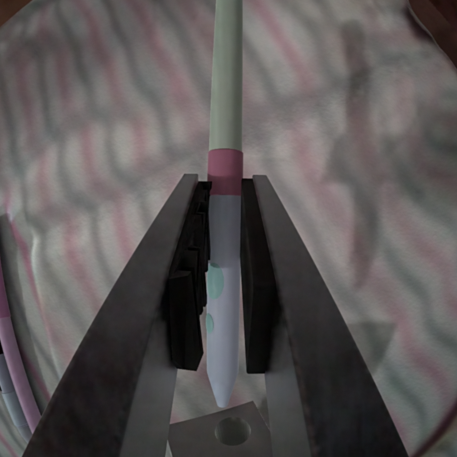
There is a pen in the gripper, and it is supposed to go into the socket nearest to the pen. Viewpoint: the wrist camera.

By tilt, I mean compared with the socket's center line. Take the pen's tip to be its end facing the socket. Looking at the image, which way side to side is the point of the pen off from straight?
Left
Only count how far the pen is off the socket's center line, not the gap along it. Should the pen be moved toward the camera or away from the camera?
toward the camera
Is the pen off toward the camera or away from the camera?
away from the camera
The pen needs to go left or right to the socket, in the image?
Right
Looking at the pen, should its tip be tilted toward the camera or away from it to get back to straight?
away
